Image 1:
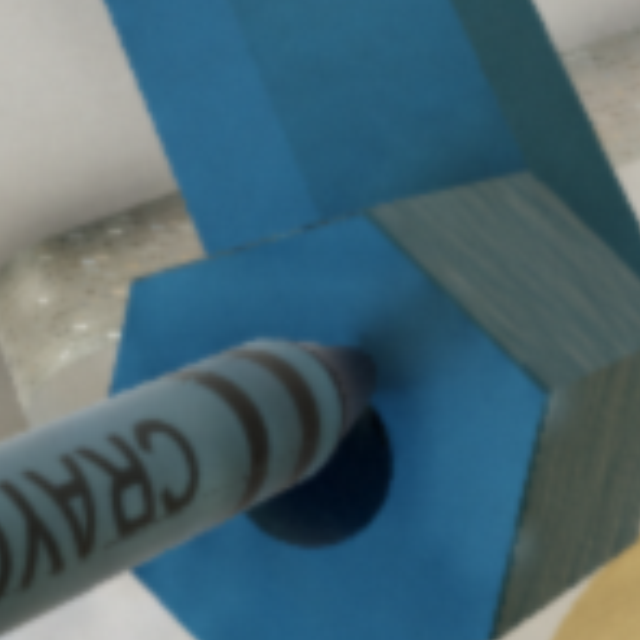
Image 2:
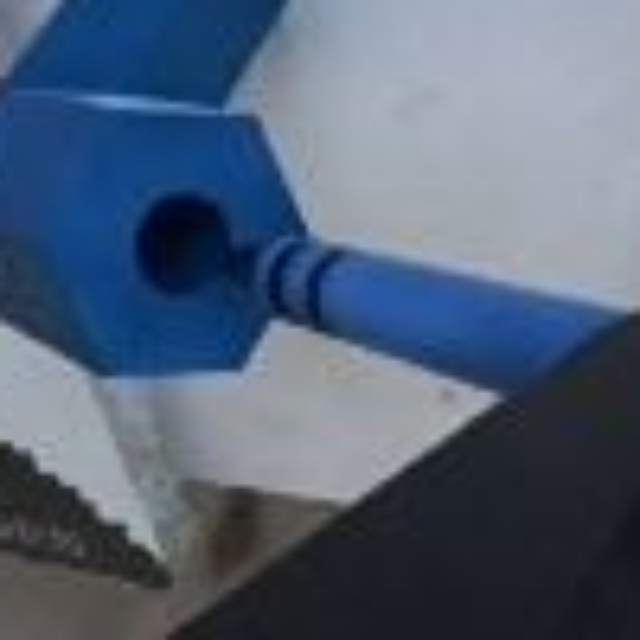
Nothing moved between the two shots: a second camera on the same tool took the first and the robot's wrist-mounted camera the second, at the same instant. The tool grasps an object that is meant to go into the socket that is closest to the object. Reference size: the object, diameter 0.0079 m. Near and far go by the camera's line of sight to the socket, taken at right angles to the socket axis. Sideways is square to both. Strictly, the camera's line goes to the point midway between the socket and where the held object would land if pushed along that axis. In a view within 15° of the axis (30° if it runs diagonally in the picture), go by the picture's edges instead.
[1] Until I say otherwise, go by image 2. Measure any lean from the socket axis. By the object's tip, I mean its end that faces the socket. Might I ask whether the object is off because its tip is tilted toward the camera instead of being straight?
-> No

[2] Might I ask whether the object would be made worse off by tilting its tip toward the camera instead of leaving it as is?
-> No

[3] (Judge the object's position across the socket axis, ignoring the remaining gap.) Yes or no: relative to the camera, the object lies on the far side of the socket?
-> Yes

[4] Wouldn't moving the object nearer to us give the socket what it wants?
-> Yes

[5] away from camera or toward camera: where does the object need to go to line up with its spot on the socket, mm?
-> toward camera, 5.8 mm
